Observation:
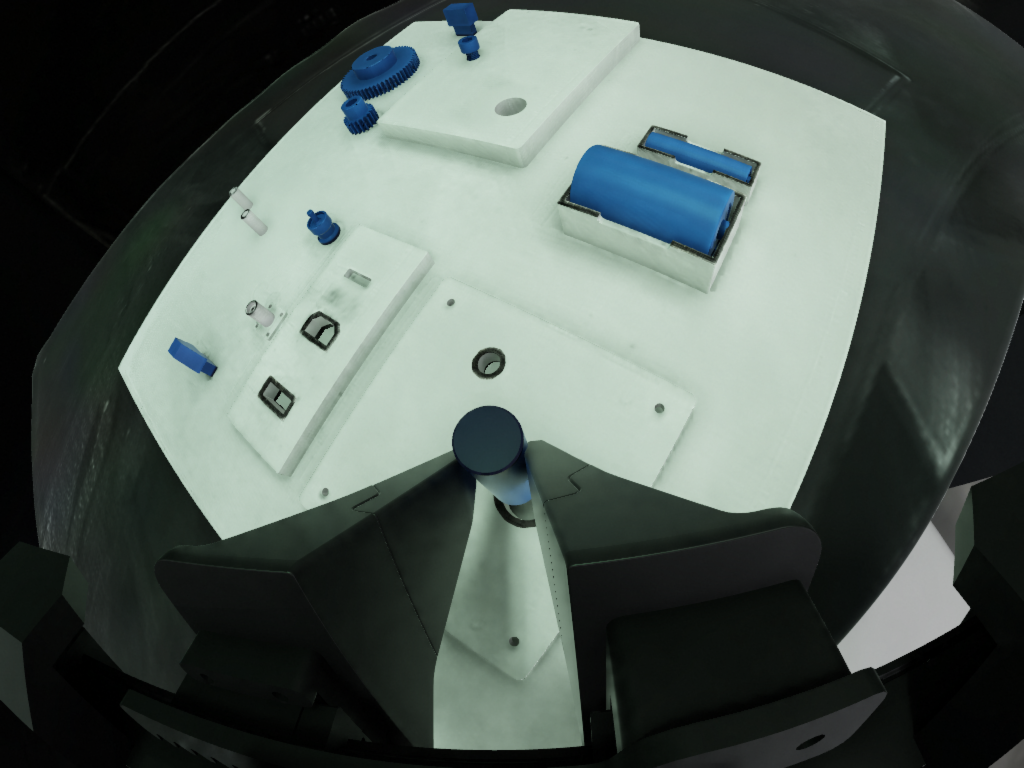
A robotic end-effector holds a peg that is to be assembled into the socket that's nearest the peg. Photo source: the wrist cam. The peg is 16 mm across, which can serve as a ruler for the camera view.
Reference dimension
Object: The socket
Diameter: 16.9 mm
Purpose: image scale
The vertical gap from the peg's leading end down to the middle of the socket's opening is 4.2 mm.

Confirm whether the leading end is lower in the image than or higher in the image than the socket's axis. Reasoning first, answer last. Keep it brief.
Leading end at [515, 481], socket at [527, 494]
Gap along the axis ≈ 4.2 mm
Pushed straight in, it lands at [518, 482]
Its miss has a component of 12.0 px up in the image
Scale that way ≈ 3.0 px/mm
Offset = 12.0 / 3.0 = 4.0 mm
Answer: Higher
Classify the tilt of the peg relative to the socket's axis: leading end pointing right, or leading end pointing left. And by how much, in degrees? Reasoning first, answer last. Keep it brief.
Leading end at [515, 481]
30 mm back along its center line: [500, 459]
If it were straight, that would be at [489, 465]
The difference has a component of 11.0 px right
At about 3.74 px/mm, that's 11.0 / 3.74 = 2.9 mm
Its rear end leans asin(2.9 / 30) = 6° that way, so its leading end points left
Answer: 6° left
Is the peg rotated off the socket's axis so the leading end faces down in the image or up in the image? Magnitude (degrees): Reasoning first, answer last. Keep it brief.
Leading end at [515, 481]
30 mm back along its center line: [500, 459]
If it were straight, that would be at [489, 465]
The difference has a component of 5.8 px up in the image
At about 3.8 px/mm, that's 5.8 / 3.8 = 1.5 mm
Its rear end leans asin(1.5 / 30) = 3° that way, so its leading end points down in the image
Answer: 3° down
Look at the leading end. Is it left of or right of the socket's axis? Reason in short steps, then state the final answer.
Leading end at [515, 481], socket at [527, 494]
Gap along the axis ≈ 4.2 mm
Pushed straight in, it lands at [518, 482]
Its miss has a component of 9.1 px left
Scale that way ≈ 2.98 px/mm
Offset = 9.1 / 2.98 = 3.1 mm
Answer: Left
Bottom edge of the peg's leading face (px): [515, 505]
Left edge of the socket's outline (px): [501, 495]
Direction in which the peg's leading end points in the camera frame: [0.13, 0.39, 0.91]
